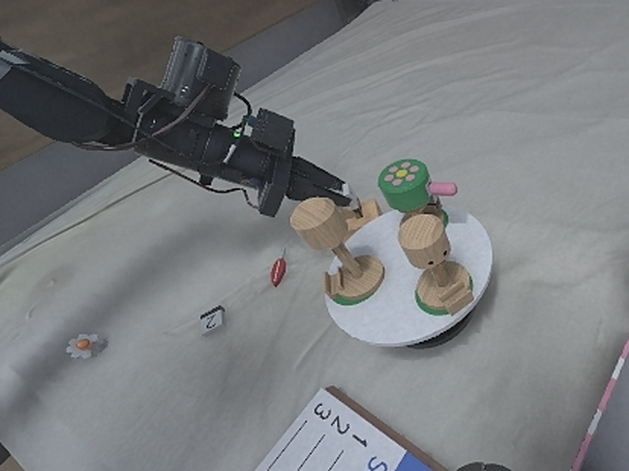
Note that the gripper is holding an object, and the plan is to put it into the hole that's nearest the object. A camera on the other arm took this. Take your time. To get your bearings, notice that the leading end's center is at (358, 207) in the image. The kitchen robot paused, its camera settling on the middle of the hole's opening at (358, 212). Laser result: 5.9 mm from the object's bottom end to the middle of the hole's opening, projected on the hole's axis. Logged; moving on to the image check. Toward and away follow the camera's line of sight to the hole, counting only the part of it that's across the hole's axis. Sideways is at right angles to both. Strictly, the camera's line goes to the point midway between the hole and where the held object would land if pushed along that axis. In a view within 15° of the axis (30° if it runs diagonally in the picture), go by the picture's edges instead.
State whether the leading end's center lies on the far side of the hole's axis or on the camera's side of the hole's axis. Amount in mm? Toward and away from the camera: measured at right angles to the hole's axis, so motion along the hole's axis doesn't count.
Hard to tell from this view: somewhere between 2.0 mm to the camera's side and 13.0 mm to the far side. I'd look again from closer, or from another side.
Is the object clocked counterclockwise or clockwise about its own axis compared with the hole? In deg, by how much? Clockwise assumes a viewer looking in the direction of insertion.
Can't tell exactly from this view: somewhere between 13.0° clockwise and 19.0° counterclockwise. A closer look or another angle would help.
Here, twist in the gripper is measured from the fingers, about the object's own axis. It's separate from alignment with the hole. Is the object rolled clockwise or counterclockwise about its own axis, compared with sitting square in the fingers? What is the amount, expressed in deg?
Unclear from this view: probably between 7.0° clockwise and 25.0° counterclockwise. I'd look again from closer, or from another side.
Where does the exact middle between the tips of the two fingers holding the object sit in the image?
(349, 195)
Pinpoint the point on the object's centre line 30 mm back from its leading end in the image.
(347, 191)
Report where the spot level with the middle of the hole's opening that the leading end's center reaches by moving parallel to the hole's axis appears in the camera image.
(359, 210)
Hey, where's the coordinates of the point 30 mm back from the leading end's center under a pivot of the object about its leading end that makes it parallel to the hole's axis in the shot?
(348, 191)
